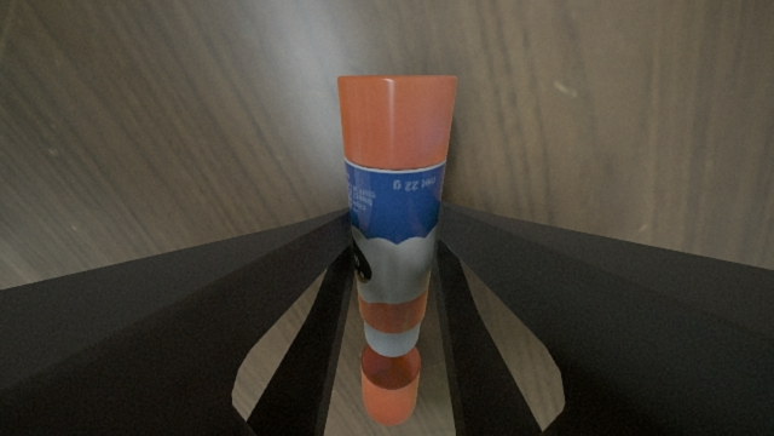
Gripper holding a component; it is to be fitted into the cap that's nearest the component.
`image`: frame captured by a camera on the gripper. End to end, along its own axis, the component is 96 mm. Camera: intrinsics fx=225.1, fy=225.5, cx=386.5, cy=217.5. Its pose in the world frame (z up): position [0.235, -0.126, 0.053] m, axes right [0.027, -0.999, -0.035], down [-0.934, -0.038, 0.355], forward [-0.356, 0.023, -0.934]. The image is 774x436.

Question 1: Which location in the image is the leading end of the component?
[391, 328]
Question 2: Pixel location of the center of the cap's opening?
[390, 358]
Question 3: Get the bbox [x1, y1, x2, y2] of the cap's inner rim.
[362, 334, 418, 387]
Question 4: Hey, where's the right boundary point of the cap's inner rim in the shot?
[418, 359]
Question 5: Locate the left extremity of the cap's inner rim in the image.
[363, 356]
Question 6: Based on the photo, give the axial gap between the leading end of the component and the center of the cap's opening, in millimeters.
13.9 mm
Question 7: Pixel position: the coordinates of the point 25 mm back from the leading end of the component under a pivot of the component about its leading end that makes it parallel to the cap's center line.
[393, 282]
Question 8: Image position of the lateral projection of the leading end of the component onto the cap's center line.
[391, 335]
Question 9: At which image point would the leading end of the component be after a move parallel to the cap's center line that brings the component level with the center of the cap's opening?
[391, 351]
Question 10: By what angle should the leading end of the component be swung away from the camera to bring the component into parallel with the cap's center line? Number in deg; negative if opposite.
-11
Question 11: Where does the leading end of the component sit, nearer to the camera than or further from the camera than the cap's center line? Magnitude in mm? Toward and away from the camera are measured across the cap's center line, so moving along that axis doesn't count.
further, 3.4 mm
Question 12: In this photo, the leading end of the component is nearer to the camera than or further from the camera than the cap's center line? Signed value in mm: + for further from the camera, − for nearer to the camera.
3.4
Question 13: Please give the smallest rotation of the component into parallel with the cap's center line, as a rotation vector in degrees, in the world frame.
[0, 11, -1]
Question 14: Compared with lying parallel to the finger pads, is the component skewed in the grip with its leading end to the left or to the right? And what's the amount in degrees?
0 degrees
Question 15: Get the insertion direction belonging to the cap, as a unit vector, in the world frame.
[-1.00, -0.01, 0.00]
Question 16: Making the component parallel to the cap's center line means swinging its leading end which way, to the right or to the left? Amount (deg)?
0 degrees
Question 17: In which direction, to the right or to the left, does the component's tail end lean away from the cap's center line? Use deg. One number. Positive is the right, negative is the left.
0
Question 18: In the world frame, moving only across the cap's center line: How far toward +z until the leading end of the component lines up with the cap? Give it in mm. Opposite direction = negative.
3.4
